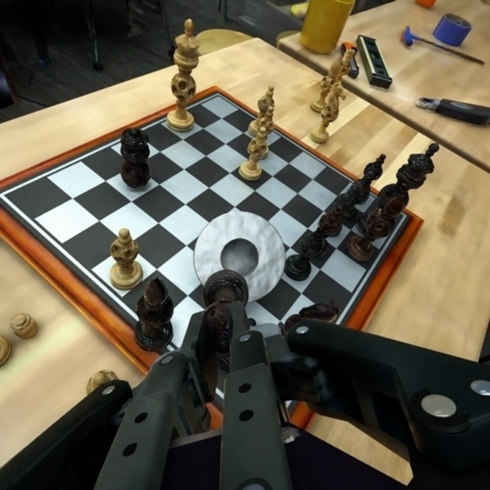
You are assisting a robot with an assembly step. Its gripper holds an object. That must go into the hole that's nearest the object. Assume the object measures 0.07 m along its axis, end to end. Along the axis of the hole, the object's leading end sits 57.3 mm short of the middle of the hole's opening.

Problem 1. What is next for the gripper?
Tilt the object's back end 11° toward the top of the picture, pivoting on its leading end. Shift the object 10 mm right and 17 mm toward the top of the picture. Then push it straight in.
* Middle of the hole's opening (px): x=239, y=257
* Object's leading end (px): x=225, y=291
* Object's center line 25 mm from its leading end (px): x=225, y=307
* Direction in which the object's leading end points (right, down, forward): [-0.05, -0.21, 0.98]
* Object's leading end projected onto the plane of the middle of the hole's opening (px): x=227, y=278
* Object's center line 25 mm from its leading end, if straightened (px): x=225, y=299
